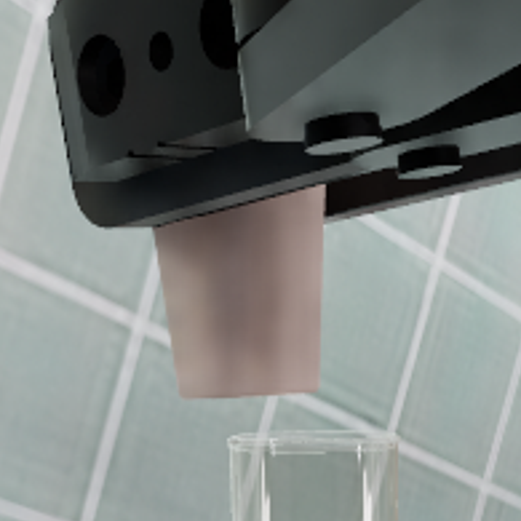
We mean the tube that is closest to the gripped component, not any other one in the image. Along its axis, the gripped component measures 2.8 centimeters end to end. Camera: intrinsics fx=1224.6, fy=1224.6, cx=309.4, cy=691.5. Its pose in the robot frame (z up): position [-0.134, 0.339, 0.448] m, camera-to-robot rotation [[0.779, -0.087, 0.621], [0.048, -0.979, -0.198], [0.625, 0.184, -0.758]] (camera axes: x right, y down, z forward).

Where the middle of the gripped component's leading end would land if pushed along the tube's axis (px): [250, 438]
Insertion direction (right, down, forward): [0.01, 0.97, 0.25]
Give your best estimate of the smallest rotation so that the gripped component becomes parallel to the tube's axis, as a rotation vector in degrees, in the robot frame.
[3, 0, -1]
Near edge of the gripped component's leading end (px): [247, 396]
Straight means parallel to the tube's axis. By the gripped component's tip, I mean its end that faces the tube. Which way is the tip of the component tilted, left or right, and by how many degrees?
Right, 2 degrees
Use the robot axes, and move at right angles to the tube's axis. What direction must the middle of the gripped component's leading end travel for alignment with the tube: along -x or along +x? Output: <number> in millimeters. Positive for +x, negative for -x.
7.2
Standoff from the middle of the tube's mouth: 4.5 mm
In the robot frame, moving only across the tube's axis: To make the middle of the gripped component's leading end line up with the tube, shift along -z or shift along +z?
+z
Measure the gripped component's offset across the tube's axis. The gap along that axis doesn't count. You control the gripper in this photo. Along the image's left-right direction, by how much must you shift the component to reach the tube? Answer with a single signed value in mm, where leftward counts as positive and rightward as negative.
-7.0 mm
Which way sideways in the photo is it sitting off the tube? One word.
left
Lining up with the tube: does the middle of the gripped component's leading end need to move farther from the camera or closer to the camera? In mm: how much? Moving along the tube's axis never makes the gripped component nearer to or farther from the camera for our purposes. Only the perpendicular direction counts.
Can't tell exactly from this view: probably between 5.0 mm closer and 16.0 mm farther. I'd look again from closer, or from another side.
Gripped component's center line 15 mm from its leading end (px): [240, 252]
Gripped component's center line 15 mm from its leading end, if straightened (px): [246, 251]
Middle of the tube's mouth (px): [313, 435]
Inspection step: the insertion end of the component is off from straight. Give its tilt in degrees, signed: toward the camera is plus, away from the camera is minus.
2°
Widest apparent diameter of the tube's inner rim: 149 px
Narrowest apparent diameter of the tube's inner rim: 8 px
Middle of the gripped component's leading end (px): [249, 396]
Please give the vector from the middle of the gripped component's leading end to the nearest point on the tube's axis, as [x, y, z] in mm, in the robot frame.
[7.2, 0.6, 2.1]
